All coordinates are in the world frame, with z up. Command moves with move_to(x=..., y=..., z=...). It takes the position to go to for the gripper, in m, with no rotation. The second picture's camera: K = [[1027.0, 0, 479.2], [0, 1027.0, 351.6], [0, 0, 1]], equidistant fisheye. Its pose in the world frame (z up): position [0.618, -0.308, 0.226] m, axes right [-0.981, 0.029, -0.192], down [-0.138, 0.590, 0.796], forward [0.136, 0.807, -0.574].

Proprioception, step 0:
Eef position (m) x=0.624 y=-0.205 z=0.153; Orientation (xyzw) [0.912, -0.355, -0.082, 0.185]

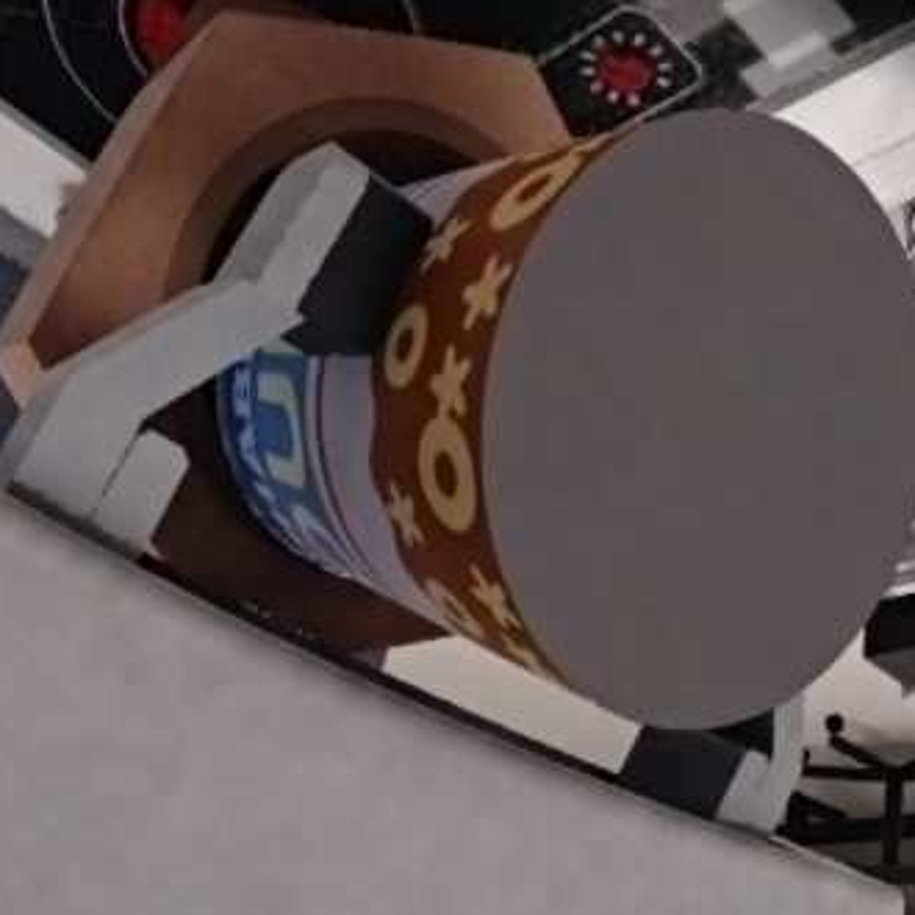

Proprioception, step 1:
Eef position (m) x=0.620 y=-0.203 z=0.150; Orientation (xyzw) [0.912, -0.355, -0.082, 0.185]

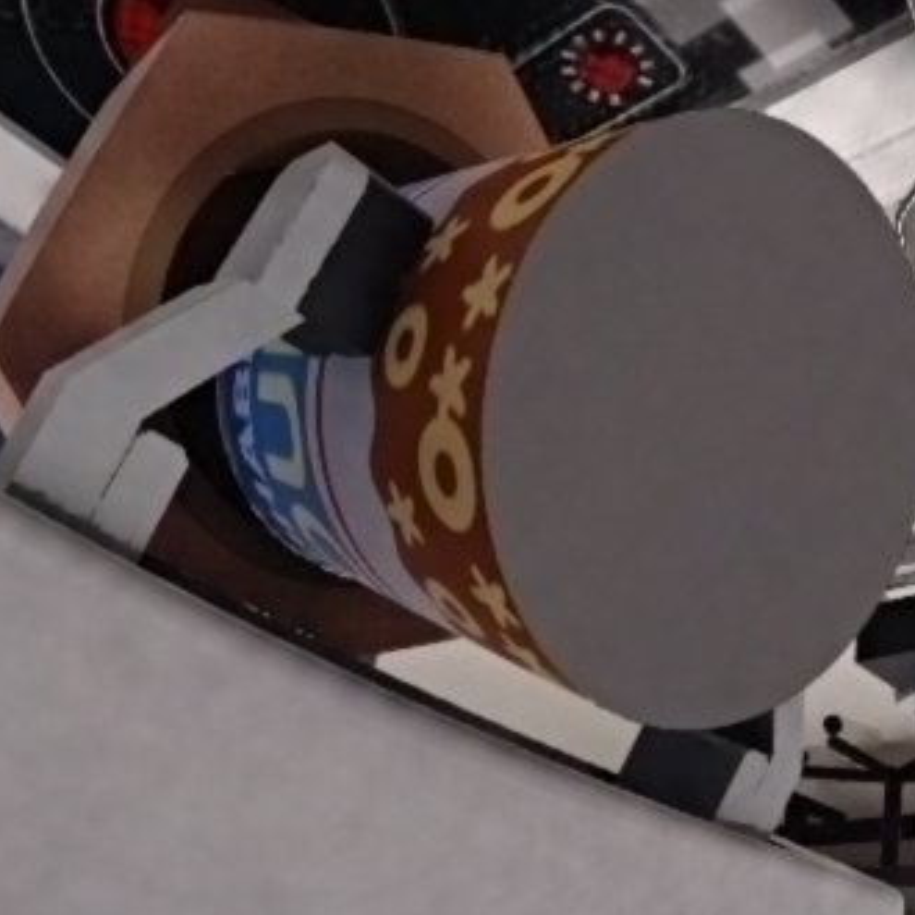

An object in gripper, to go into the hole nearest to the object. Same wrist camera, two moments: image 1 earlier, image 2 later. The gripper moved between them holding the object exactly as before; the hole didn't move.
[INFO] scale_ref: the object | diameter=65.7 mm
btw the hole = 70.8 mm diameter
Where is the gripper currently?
x=0.620 y=-0.203 z=0.150
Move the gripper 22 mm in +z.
move_to(x=0.620, y=-0.203, z=0.172)
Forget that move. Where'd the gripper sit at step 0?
x=0.624 y=-0.205 z=0.153
